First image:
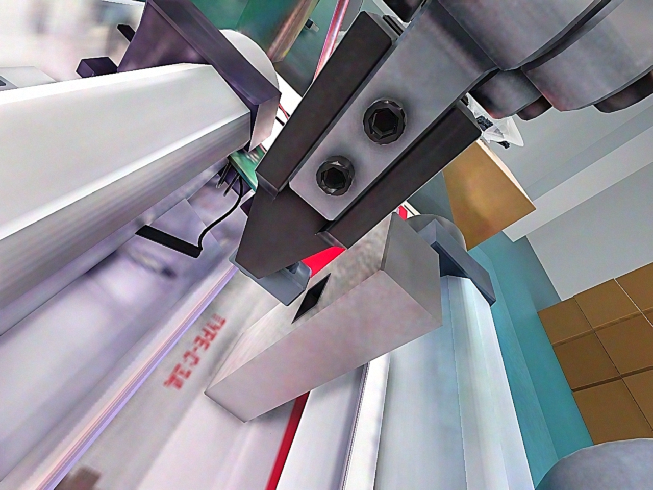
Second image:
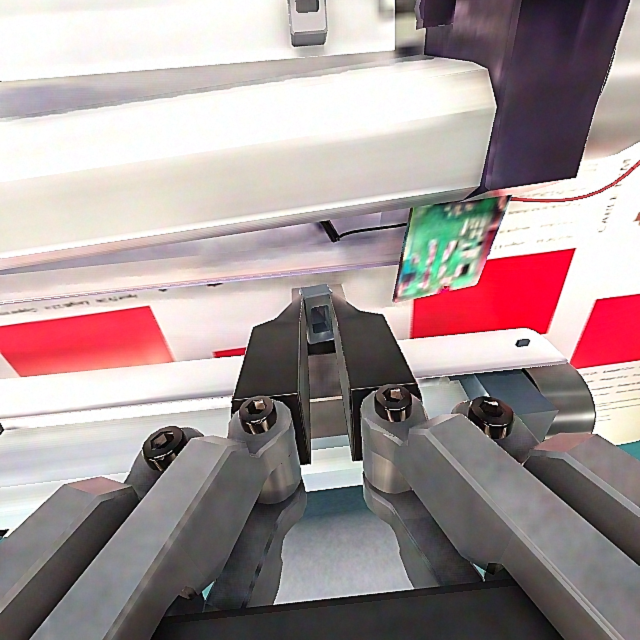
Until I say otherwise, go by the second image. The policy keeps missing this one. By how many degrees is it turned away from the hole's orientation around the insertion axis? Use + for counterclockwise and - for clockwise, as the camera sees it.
9°
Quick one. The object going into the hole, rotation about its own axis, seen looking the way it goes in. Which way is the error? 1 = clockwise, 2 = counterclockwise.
2
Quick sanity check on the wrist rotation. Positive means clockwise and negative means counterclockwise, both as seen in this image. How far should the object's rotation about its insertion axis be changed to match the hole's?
9°
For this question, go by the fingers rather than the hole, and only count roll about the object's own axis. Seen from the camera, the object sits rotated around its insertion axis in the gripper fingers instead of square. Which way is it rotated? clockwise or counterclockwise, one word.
counterclockwise
